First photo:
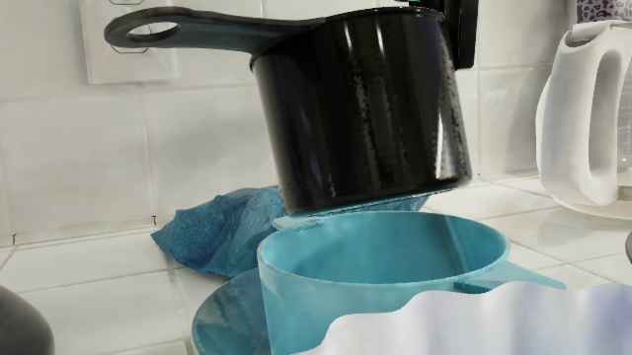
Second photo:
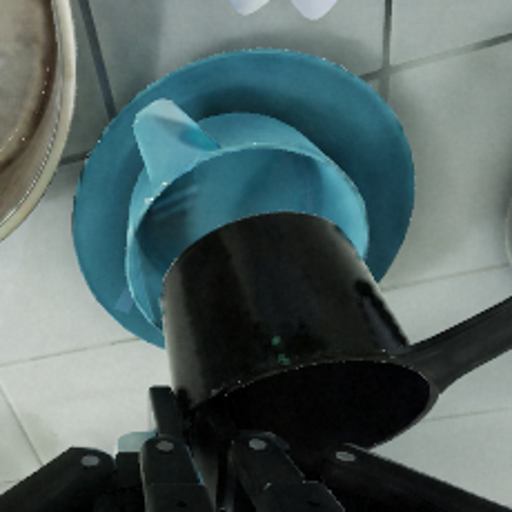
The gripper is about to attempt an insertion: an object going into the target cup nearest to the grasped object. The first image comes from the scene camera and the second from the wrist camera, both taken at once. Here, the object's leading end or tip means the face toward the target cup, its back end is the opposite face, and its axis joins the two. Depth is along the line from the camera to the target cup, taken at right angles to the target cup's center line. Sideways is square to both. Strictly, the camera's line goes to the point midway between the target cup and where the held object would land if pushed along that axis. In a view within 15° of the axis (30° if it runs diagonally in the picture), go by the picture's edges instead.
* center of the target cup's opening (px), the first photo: (379, 241)
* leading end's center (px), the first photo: (379, 203)
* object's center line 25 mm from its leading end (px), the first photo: (366, 138)
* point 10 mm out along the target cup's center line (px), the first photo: (378, 215)
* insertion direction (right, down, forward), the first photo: [0.06, 0.98, 0.17]
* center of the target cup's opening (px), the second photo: (244, 262)
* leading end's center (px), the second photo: (251, 280)
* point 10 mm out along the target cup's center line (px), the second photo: (249, 276)
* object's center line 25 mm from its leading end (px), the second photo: (269, 333)
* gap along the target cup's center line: 14.8 mm
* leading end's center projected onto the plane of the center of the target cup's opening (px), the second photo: (244, 259)
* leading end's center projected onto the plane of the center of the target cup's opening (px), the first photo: (380, 242)
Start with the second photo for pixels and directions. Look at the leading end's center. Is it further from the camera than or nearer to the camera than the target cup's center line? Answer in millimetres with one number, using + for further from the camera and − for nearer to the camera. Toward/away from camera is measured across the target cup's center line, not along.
-1.2
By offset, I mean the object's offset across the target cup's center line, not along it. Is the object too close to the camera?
Yes.
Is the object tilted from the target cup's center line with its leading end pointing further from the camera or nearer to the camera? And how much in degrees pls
nearer, 16 deg
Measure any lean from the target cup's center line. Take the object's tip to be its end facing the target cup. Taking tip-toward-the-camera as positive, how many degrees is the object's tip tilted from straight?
16 degrees
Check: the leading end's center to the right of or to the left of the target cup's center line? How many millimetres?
right, 0.4 mm
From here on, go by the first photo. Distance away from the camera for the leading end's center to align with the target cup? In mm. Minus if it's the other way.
1.2
